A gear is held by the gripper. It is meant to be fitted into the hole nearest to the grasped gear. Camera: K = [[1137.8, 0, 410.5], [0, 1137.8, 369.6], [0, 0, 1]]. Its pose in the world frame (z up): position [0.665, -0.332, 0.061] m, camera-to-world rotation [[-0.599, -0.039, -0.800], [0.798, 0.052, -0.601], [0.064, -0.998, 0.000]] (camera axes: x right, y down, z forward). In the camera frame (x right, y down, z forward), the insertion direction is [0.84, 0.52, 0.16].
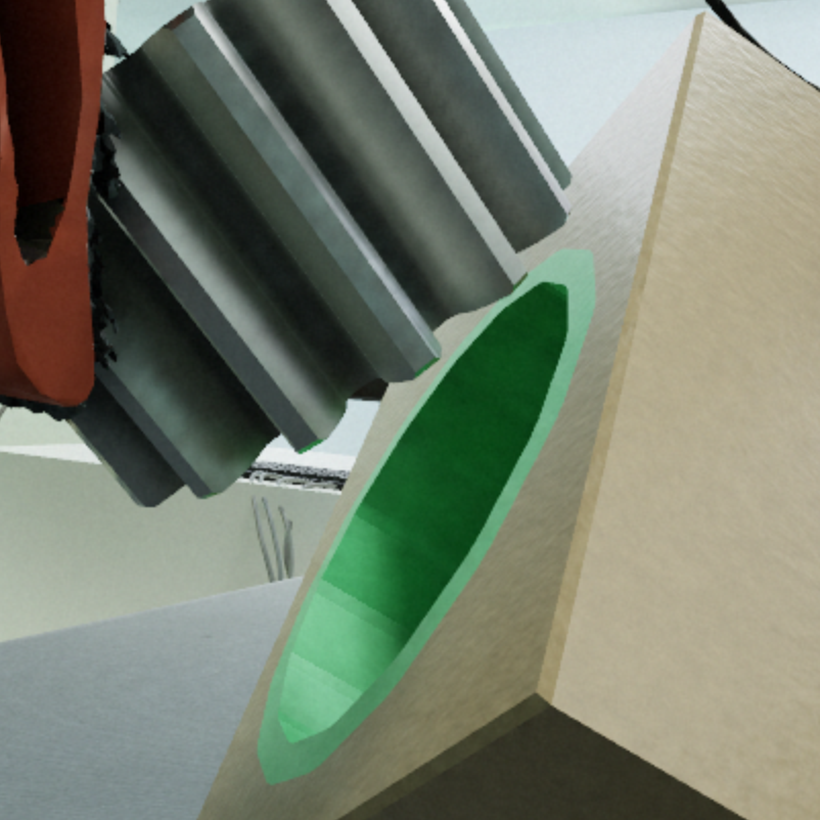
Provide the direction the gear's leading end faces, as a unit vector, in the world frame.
[-0.61, 0.30, -0.74]
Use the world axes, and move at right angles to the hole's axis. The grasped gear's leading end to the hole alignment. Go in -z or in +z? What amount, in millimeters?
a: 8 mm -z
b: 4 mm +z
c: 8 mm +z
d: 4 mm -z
a
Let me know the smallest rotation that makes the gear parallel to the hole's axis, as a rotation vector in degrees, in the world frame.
[18, 11, -10]
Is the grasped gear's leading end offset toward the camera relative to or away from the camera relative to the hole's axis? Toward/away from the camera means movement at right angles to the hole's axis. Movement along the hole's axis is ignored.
toward
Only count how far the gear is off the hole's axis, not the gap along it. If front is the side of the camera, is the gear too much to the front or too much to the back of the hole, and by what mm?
Too much to the front, 5 mm.
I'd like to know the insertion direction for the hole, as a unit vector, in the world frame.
[-0.65, 0.60, -0.47]
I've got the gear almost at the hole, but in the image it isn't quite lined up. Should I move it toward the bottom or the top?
bottom
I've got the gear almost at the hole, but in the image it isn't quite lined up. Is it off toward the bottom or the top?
top
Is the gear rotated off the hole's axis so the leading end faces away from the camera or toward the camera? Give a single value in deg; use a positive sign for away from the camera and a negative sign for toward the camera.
11.4
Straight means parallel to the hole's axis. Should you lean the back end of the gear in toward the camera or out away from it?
away
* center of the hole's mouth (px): (416, 499)
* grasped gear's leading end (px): (344, 327)
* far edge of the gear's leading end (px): (299, 294)
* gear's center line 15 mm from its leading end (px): (231, 171)
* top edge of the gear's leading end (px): (545, 170)
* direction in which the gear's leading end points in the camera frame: [0.55, 0.77, 0.31]
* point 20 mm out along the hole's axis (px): (212, 376)
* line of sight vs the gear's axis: 75.7°
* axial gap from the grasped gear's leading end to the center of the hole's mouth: 13 mm
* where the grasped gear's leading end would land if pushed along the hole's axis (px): (482, 414)
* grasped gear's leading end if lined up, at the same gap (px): (282, 418)
